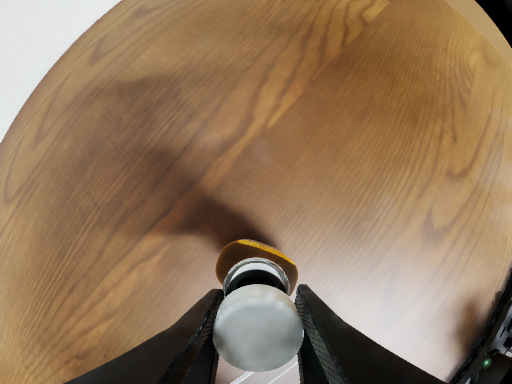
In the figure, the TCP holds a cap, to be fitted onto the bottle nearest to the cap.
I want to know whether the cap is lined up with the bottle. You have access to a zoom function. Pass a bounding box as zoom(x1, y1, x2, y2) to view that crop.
zoom(180, 240, 320, 380)
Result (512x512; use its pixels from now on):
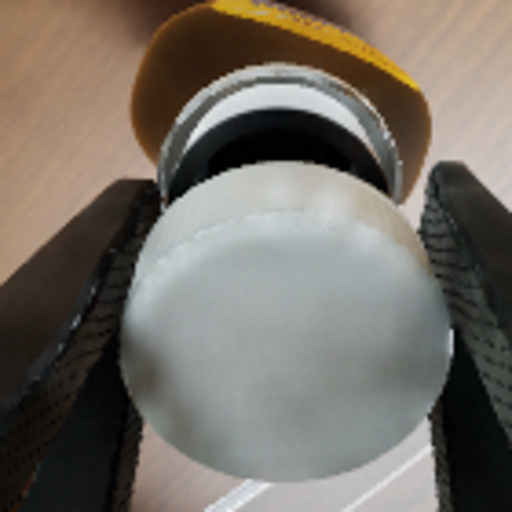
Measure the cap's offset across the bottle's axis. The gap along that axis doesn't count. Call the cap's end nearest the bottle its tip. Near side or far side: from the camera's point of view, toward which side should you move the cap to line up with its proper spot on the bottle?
Near side
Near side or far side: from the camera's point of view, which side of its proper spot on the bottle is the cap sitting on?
Far side
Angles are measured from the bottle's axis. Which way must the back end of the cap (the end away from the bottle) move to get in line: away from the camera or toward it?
Toward it
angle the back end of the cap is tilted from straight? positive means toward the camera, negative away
-4°
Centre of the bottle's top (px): (278, 216)
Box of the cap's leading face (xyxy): [134, 161, 431, 416]
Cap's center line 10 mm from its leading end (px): (285, 343)
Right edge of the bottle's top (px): (394, 215)
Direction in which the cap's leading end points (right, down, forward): [-0.01, 0.09, 1.00]
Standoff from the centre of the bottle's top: 6 mm
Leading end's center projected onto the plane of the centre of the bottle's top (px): (283, 276)
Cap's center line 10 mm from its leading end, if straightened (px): (283, 337)
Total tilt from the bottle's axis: 4°
